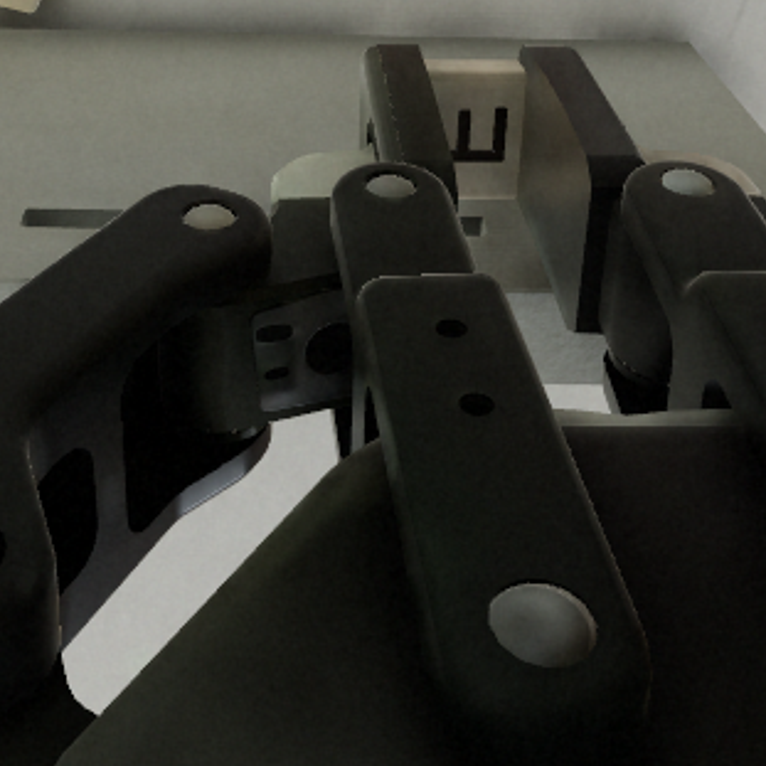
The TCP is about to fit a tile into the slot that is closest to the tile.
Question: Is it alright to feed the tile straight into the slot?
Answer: Not yet. Move the tile 5 mm to the left and 4 mm further from the camera. Then guide it straight in.
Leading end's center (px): [457, 193]
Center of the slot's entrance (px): [417, 225]
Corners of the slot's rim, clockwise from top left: [347, 214], [482, 217], [488, 236], [350, 233]
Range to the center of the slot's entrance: 18.4 cm
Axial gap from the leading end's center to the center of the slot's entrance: 8 mm
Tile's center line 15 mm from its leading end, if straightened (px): [465, 95]
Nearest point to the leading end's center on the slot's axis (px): [420, 176]
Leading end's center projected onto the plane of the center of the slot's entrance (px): [453, 243]
